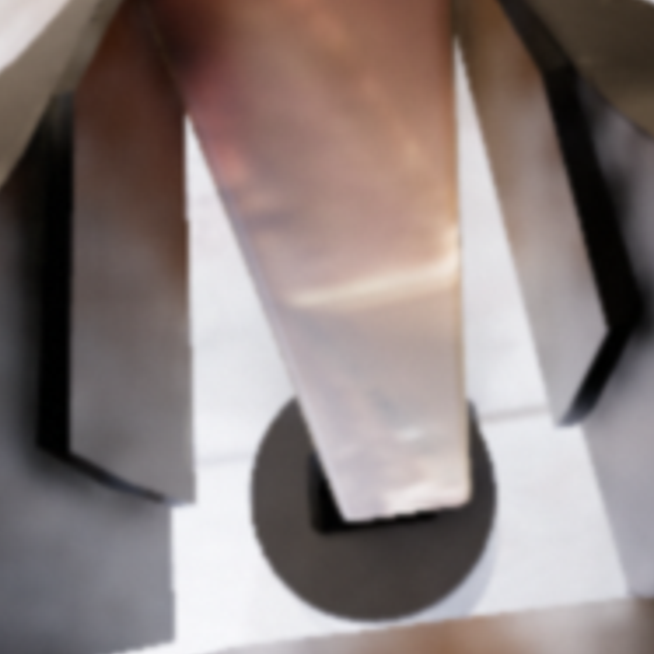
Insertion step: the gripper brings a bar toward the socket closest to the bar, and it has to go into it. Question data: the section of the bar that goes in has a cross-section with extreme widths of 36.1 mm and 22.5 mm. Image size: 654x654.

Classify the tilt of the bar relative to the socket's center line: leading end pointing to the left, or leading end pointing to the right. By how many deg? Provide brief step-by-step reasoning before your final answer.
Leading end at (400, 471)
50 mm back along its center line: (387, 410)
If it were straight, that would be at (382, 407)
The difference has a component of 4.3 px to the right
At about 4.14 px/mm, that's 4.3 / 4.14 = 1.0 mm
Its tail end leans asin(1.0 / 50) = 1° that way, so its leading end points to the left
Final answer: 1 degree left
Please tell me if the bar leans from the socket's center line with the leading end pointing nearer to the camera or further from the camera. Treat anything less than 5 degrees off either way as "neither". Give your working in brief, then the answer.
If it were straight, the bar would be seen about 17° from end-on
It's seen about 16° from end-on
Its tail end leans 17 - 16 = 1° nearer to the camera, so its leading end points further from the camera
Final answer: neither
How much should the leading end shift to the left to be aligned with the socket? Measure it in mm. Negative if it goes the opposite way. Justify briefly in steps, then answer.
Leading end at (400, 471), socket at (370, 485)
Gap along the axis ≈ 14.0 mm
Pushed straight in, it lands at (404, 486)
Its miss has a component of 32.0 px to the right
Scale that way ≈ 3.48 px/mm
Offset = 32.0 / 3.48 = 9.2 mm
Final answer: 9.2
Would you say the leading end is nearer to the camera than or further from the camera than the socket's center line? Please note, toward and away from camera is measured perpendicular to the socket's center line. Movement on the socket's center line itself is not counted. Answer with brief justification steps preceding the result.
Leading end at (400, 471), socket at (370, 485)
Gap along the axis ≈ 14.0 mm
Pushed straight in, it lands at (404, 486)
Its miss has a component of 11.2 px nearer to the camera
Scale that way ≈ 3.6 px/mm
Offset = 11.2 / 3.6 = 3.1 mm
Final answer: nearer
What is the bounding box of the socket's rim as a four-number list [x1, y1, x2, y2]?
[304, 437, 440, 536]
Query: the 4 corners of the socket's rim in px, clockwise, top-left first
(304, 453), (427, 437), (440, 519), (311, 536)
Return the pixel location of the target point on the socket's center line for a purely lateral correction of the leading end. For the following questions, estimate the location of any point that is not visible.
(365, 470)
